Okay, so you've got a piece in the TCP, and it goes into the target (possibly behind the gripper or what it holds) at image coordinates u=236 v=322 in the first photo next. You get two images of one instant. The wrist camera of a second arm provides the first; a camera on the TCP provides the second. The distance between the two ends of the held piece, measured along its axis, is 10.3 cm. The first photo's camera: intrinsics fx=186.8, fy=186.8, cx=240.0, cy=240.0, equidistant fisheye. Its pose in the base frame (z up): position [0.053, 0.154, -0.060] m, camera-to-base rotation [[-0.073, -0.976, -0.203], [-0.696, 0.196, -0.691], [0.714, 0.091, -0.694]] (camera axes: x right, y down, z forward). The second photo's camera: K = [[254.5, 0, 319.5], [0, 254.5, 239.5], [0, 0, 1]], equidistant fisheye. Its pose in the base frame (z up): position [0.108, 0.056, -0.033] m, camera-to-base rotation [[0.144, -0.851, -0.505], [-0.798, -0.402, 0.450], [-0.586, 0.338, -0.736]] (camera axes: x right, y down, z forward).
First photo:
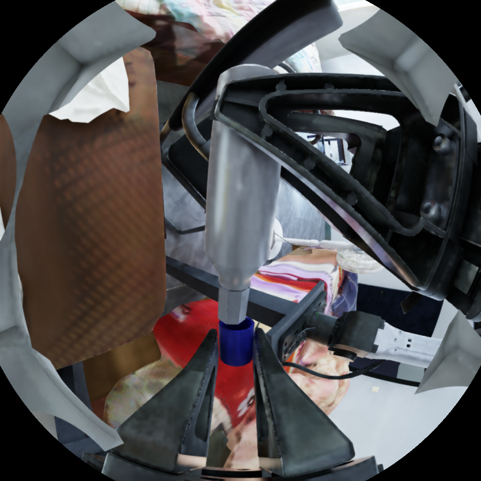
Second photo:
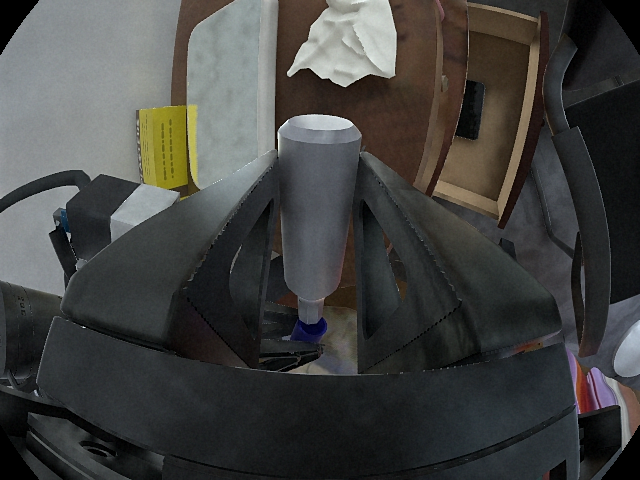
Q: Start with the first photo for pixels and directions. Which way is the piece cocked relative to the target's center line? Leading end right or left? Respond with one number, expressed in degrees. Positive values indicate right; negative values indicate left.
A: -4
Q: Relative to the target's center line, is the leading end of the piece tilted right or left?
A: Left
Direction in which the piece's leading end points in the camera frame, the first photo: [-0.09, 0.95, 0.31]
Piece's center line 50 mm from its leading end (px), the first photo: (240, 208)
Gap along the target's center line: 5.8 mm
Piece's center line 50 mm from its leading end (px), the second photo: (312, 249)
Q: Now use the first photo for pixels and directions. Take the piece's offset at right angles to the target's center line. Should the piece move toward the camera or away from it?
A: away
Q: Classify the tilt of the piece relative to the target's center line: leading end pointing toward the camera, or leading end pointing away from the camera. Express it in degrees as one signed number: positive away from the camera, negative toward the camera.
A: +15
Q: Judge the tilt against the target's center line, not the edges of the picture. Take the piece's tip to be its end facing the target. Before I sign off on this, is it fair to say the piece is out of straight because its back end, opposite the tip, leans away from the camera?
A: No
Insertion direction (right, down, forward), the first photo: [-0.02, 1.00, 0.06]
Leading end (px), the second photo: (310, 314)
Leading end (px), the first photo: (231, 315)
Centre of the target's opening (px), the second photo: (312, 324)
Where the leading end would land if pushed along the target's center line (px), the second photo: (307, 320)
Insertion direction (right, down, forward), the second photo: [-0.30, 0.78, 0.54]
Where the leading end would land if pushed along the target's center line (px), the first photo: (231, 325)
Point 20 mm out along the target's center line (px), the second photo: (323, 302)
